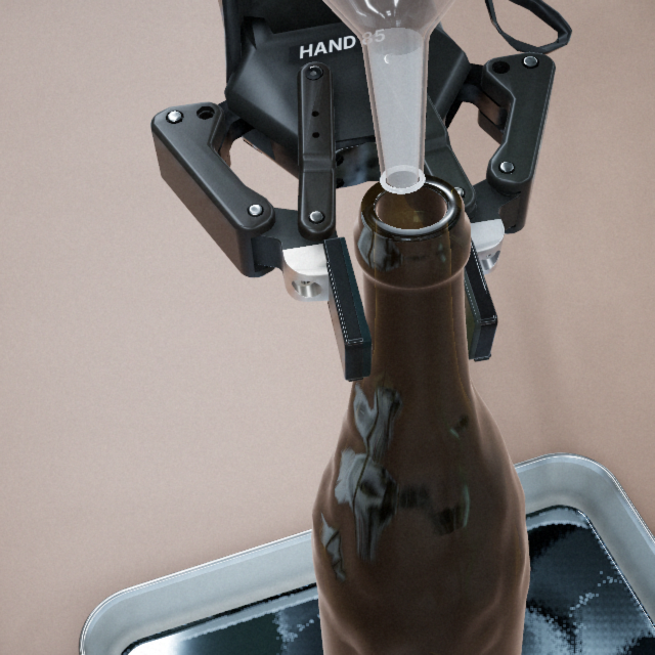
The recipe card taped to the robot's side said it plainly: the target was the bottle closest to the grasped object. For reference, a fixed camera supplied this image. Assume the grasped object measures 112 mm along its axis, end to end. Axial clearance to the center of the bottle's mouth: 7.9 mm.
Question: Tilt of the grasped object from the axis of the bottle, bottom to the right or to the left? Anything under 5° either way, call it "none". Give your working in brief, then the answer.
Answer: Bottom at (402, 181)
50 mm back along its center line: (393, 14)
If it were straight, that would be at (399, 20)
The difference has a component of 5.2 px to the left
At about 4.09 px/mm, that's 5.2 / 4.09 = 1.3 mm
Its top leans asin(1.3 / 50) = 1° that way, so its bottom points to the right
So: none

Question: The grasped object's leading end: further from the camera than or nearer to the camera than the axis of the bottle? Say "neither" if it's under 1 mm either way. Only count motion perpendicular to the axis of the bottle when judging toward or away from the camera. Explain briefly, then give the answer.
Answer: Bottom at (402, 181), bottle at (411, 204)
Gap along the axis ≈ 7.9 mm
Pushed straight in, it lands at (403, 204)
Its miss has a component of 0.7 px further from the camera
Scale that way ≈ 2.32 px/mm
Offset = 0.7 / 2.32 = 0.3 mm
So: neither

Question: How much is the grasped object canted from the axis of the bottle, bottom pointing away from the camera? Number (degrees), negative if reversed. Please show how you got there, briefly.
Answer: If it were straight, the grasped object would be seen about 51° from end-on
It's seen about 55° from end-on
Its top leans 55 - 51 = 4° further from the camera, so its bottom points nearer to the camera
So: -4
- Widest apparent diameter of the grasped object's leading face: 46 px
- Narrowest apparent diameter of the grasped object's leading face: 26 px
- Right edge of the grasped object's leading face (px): (425, 180)
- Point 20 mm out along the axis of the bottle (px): (410, 146)
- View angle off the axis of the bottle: 50°
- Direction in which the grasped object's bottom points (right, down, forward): [0.08, 0.75, 0.66]
